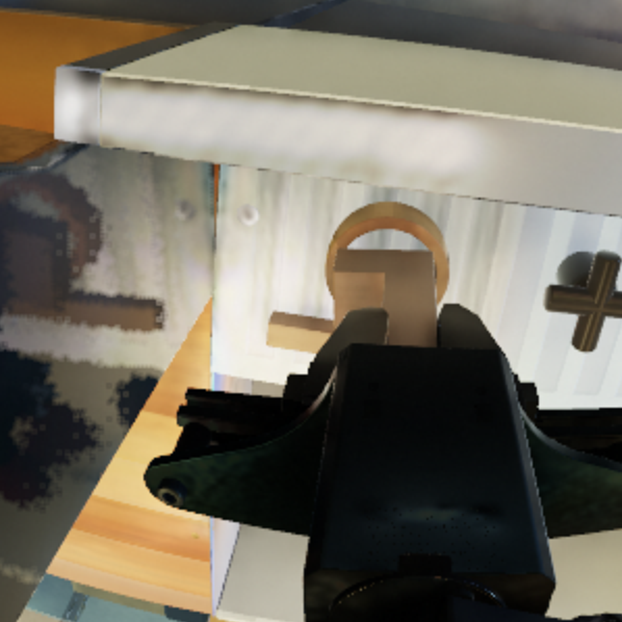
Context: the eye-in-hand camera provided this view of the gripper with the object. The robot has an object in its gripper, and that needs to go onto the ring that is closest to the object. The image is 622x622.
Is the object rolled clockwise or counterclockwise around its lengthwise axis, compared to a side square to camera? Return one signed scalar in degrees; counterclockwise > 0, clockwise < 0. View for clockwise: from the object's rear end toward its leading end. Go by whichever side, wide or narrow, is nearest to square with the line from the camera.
+2
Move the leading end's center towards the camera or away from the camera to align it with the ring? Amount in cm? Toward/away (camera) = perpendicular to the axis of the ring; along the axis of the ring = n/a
Towards, 0.34 cm
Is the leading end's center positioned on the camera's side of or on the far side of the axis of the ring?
Far side
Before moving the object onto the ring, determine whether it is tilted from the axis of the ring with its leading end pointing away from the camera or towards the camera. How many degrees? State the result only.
Towards, 5°
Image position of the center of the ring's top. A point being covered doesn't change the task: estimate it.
(387, 275)
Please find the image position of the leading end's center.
(384, 287)
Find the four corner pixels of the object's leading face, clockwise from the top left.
(337, 247), (433, 249), (429, 324), (338, 322)
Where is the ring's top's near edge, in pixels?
(390, 216)
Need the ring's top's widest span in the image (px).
125 px
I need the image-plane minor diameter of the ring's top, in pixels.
112 px
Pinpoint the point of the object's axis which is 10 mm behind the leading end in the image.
(383, 304)
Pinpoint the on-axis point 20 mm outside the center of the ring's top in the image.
(385, 304)
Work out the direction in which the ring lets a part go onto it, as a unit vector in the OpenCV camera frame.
[0.04, -0.26, 0.96]
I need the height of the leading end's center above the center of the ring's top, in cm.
0.22 cm
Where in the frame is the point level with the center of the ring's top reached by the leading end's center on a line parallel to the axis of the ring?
(384, 284)
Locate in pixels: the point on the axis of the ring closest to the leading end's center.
(387, 277)
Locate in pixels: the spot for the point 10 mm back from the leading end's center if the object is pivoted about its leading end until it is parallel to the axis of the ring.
(383, 302)
